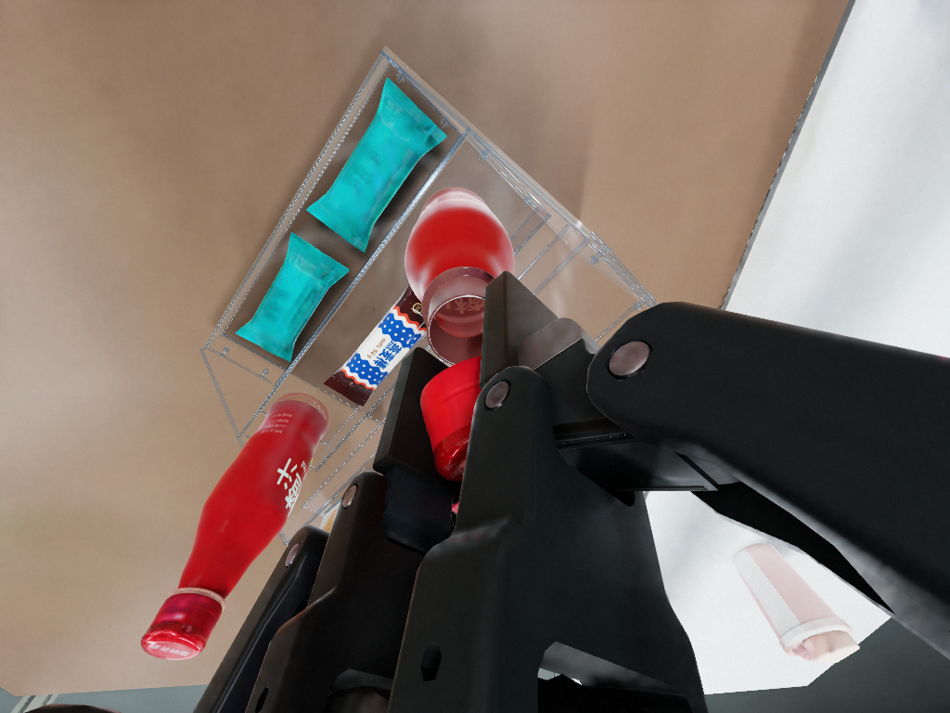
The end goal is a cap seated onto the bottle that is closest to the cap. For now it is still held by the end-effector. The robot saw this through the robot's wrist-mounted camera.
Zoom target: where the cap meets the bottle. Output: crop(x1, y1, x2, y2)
crop(350, 230, 580, 460)
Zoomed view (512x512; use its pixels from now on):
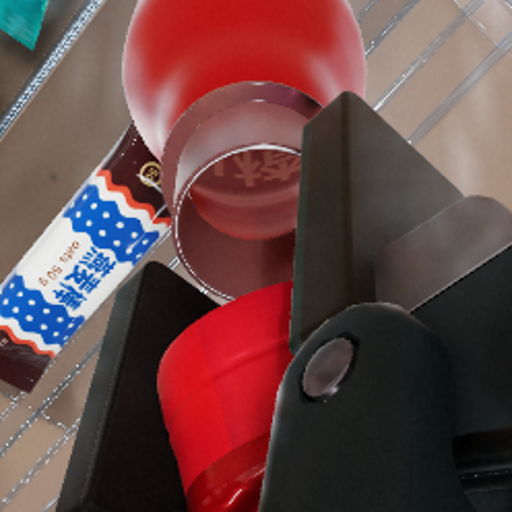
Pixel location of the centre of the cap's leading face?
(282, 348)
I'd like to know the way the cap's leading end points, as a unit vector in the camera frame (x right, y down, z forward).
[-0.28, -0.82, 0.50]
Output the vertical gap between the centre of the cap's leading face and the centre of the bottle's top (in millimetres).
21.4 mm
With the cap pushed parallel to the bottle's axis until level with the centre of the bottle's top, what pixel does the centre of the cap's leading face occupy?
(270, 256)
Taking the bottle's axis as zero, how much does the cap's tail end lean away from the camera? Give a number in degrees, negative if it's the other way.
+29
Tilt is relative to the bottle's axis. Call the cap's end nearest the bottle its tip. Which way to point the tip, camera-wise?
Away from the camera.
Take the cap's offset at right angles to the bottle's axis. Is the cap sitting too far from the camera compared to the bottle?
Yes
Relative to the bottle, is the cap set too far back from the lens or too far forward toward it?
Too far back from the lens, 4.1 mm.
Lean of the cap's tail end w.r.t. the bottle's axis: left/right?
right
